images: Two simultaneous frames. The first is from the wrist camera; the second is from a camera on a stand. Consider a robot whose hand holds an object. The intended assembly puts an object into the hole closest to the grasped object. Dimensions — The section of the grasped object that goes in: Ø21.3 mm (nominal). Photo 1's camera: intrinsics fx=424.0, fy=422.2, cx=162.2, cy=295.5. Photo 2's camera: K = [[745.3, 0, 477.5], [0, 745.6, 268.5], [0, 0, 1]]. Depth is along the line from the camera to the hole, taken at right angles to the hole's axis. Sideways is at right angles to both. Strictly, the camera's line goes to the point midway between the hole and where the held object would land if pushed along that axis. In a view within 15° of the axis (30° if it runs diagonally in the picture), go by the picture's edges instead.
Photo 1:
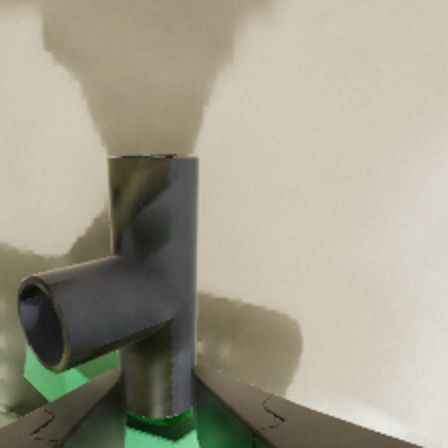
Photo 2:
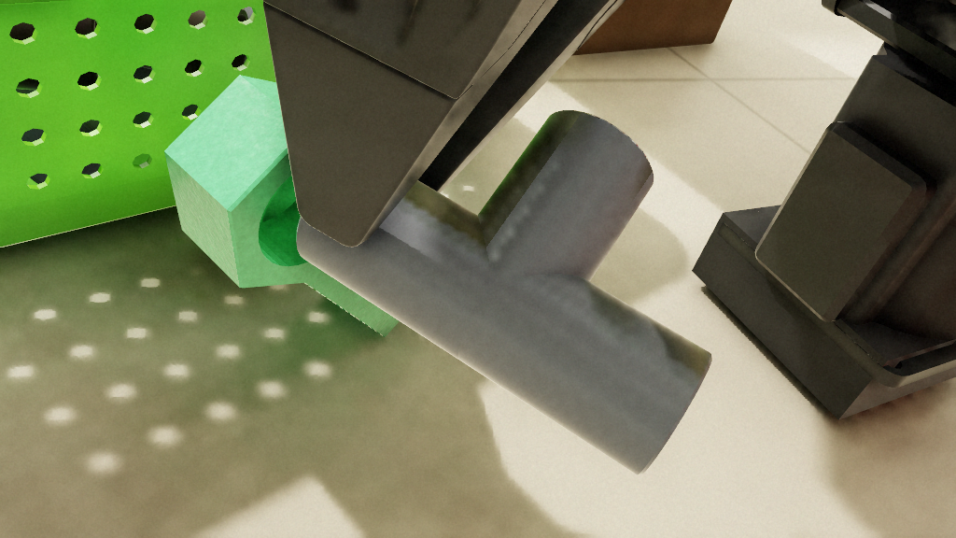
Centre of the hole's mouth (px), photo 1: (155, 400)
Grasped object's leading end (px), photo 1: (158, 396)
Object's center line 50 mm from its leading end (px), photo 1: (154, 221)
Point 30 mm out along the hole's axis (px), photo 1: (178, 310)
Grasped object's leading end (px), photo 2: (336, 205)
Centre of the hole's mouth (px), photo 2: (313, 213)
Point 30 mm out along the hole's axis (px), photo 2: (428, 313)
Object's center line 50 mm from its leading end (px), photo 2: (589, 362)
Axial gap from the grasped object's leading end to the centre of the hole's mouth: 4.7 mm
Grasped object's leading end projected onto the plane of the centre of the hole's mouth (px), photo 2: (319, 190)
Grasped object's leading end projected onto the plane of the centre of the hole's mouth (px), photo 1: (154, 410)
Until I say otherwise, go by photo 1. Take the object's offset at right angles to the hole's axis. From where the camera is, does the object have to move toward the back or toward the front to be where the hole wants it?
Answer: back
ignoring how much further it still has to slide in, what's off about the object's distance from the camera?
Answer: it's too close
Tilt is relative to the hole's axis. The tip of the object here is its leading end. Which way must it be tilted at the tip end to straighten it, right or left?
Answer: left
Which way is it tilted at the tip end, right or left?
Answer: right
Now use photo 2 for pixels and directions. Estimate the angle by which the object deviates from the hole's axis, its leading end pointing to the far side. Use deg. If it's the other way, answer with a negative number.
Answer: -11
